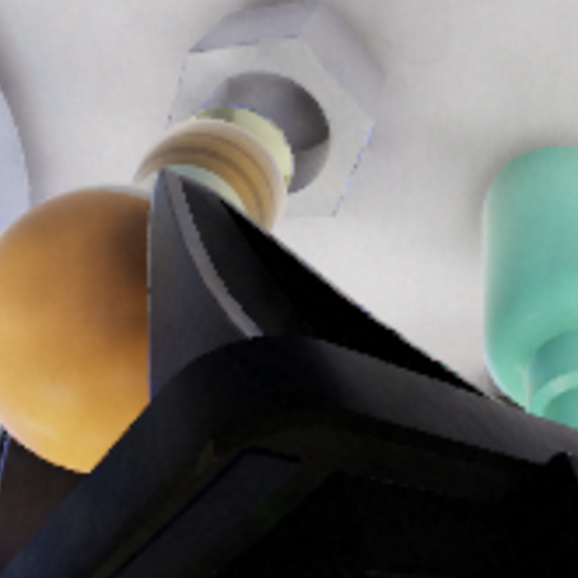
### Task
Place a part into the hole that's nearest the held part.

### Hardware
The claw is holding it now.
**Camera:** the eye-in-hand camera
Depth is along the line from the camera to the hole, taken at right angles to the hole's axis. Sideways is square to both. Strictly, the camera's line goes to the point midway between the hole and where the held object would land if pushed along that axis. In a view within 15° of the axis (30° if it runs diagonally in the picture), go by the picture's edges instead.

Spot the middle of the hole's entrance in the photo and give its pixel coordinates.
(262, 136)
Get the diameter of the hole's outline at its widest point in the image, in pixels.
137 px
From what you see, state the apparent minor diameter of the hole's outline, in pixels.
121 px
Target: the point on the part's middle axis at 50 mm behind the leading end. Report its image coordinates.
(171, 245)
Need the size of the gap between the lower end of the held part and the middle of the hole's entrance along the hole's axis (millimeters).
12.3 mm
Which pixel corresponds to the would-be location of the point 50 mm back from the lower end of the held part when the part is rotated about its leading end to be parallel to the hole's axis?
(165, 272)
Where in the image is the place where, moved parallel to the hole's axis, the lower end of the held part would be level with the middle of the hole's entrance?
(244, 143)
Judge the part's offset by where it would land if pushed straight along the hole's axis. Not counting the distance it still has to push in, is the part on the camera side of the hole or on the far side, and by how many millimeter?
On the far side, 4.6 mm.
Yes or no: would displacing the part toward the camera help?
Yes
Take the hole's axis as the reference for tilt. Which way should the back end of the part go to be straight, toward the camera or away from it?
Away from the camera, by 7°.
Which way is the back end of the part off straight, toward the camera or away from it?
Toward the camera, by 7°.
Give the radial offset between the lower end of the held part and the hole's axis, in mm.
5.6 mm
